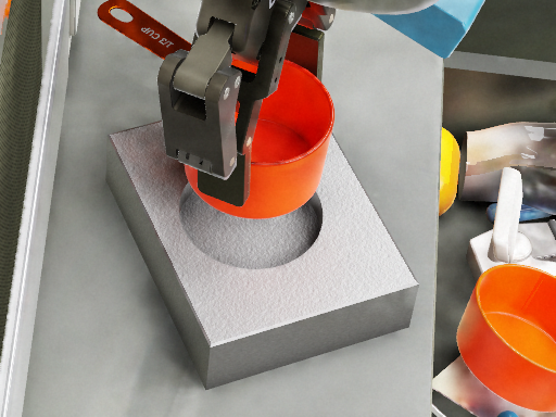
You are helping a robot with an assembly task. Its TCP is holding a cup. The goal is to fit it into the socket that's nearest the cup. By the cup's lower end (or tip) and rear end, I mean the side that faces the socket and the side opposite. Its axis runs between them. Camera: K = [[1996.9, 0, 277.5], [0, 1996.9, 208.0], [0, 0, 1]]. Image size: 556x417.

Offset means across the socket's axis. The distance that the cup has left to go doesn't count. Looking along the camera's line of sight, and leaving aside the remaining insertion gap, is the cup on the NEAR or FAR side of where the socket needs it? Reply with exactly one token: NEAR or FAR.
FAR
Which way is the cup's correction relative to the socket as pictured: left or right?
Right
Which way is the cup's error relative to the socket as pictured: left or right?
Left
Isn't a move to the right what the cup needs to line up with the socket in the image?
Yes
